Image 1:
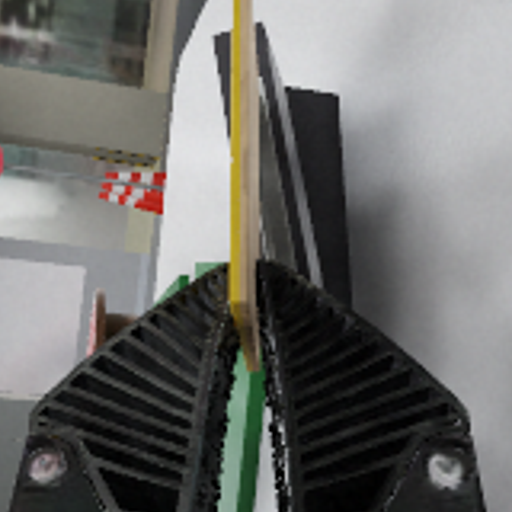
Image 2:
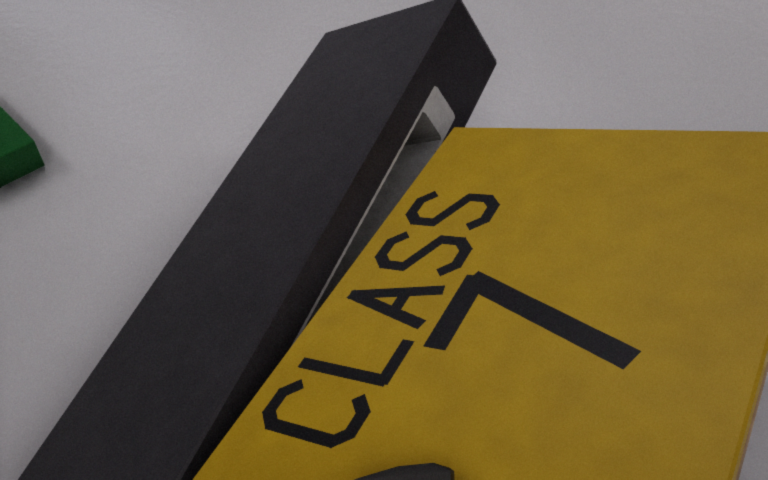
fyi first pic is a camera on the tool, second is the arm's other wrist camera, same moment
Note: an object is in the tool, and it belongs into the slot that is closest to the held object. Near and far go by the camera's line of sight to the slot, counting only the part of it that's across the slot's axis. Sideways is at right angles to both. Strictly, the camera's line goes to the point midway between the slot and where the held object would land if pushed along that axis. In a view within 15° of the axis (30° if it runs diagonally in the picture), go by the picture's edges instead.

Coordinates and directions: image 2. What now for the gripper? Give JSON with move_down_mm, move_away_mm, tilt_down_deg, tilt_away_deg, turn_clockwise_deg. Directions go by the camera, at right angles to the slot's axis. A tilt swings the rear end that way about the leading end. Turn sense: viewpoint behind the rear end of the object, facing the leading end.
{"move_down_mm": 2.5, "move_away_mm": 3.5, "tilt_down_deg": -8, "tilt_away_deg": -7, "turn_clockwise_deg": -9}

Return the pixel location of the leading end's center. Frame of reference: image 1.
x=253, y=223

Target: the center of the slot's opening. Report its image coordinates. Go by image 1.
x=274, y=225

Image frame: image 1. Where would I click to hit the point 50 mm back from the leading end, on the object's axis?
x=239, y=105

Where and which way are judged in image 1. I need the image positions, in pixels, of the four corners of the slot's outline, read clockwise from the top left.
x=241, y=99, x=263, y=93, x=313, y=372, x=287, y=378

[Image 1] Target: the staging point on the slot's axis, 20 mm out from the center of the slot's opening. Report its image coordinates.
x=256, y=188

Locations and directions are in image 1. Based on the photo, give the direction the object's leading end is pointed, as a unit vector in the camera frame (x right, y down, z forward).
[0.08, 0.33, 0.94]

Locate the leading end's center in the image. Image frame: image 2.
x=334, y=299

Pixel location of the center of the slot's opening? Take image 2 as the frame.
x=329, y=318

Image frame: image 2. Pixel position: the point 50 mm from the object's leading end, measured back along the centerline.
x=765, y=369

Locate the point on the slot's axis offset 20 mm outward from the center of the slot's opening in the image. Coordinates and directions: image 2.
x=452, y=320

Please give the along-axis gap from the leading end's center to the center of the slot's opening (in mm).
4 mm

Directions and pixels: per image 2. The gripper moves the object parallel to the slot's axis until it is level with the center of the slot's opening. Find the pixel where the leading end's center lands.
x=310, y=299

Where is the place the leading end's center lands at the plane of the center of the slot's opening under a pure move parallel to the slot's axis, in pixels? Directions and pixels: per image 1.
x=257, y=230

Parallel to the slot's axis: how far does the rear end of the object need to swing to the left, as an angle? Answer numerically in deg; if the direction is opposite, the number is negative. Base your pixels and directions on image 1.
9

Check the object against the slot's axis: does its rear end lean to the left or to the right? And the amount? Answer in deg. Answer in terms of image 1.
Right, 9 degrees

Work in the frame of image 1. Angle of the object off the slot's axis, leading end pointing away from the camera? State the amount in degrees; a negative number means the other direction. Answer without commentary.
5

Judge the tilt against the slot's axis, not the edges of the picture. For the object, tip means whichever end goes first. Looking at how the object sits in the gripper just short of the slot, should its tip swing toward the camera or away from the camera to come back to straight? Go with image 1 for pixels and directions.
Its tip should swing 5° toward the camera.
